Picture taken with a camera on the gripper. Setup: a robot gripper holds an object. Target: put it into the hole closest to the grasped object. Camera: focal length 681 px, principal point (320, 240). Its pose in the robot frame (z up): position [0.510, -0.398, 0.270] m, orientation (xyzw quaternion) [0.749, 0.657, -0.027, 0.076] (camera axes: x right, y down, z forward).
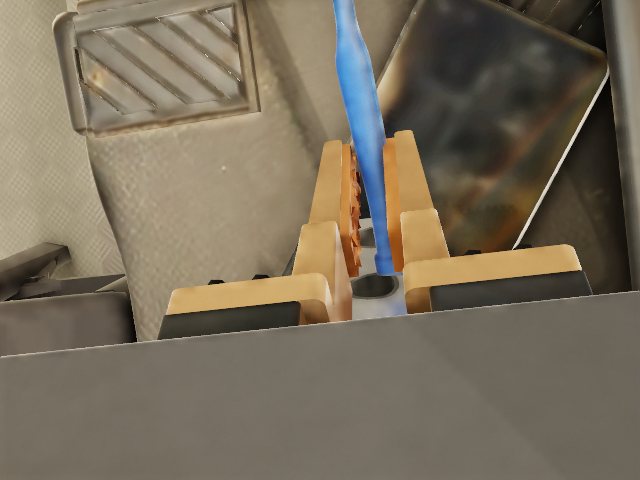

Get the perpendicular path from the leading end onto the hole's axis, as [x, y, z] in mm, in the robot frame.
[-1.1, -6.2, -1.6]

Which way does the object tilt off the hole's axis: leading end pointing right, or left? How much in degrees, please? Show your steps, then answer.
Leading end at (392, 275)
50 mm back along its center line: (364, 127)
If it were straight, that would be at (365, 118)
The difference has a component of 3.0 px left
At about 4.26 px/mm, that's 3.0 / 4.26 = 0.7 mm
Its rear end leans asin(0.7 / 50) = 1° that way, so its leading end points right
So: right, 1°

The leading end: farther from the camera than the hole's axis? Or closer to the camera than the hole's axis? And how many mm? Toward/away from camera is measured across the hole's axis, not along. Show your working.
Leading end at (392, 275), hole at (372, 285)
Gap along the axis ≈ 4.8 mm
Pushed straight in, it lands at (394, 287)
Its miss has a component of 5.7 px closer to the camera
Scale that way ≈ 2.31 px/mm
Offset = 5.7 / 2.31 = 2.5 mm
So: closer, 2.5 mm

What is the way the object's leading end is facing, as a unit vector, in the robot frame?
[0.78, 0.01, -0.63]

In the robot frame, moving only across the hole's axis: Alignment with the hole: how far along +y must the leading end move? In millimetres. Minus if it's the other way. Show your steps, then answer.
Move right ≈ -6.0 mm, along [-0.05, 1.00, -0.07]
Move farther from the camera ≈ 2.5 mm, along [-0.55, -0.09, -0.83]
y: -6.0 × 1.0 + 2.5 × -0.09 = -6.2 mm
So: -6.2

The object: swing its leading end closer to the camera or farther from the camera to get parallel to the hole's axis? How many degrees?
closer, 5°

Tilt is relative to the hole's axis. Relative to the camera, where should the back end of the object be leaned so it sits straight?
Away from the camera

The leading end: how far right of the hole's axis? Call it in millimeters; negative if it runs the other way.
6.0
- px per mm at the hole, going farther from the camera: 2.3
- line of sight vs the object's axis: 44°
